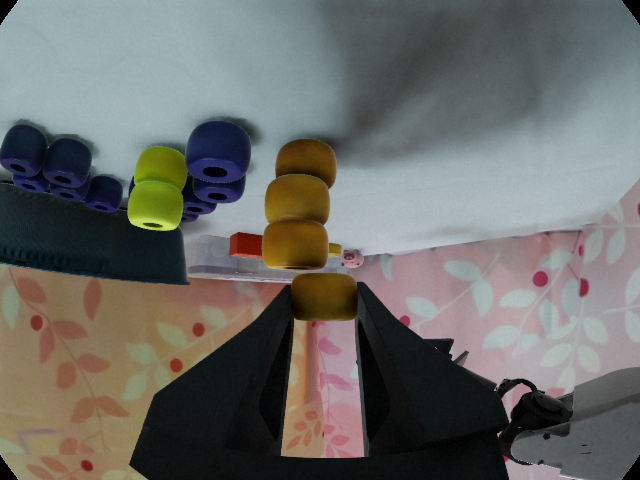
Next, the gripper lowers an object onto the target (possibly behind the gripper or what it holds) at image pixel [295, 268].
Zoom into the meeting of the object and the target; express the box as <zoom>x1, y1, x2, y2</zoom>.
<zoom>240, 160, 420, 340</zoom>
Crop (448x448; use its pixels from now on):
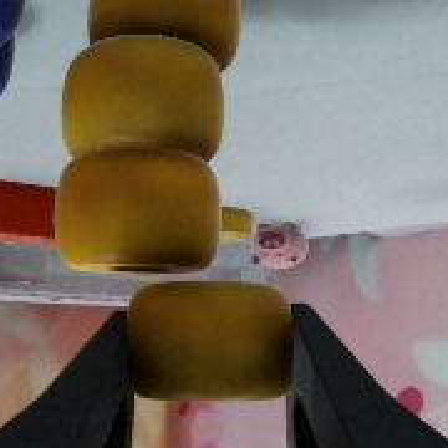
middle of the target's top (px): [137, 269]
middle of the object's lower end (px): [210, 288]
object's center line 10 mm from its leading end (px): [210, 347]
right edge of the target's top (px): [211, 270]
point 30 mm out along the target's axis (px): [137, 445]
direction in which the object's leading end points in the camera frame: [0.01, -0.97, 0.25]
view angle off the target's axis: 85°
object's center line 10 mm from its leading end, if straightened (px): [211, 347]
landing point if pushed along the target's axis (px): [210, 269]
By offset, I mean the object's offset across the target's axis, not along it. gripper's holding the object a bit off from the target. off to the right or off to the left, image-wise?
to the right
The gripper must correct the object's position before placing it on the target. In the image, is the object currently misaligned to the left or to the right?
To the right
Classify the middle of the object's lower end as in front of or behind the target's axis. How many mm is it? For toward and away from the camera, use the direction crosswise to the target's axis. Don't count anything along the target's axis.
Hard to tell from this view: somewhere between 4.0 mm in front and 14.0 mm behind. I'd look again from closer, or from another side.
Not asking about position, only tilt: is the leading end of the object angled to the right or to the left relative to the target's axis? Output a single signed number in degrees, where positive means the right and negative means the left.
1
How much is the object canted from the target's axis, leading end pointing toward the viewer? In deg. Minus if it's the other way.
-4
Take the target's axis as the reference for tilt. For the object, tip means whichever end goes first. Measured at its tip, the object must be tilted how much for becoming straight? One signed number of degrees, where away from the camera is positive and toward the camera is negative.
-4°
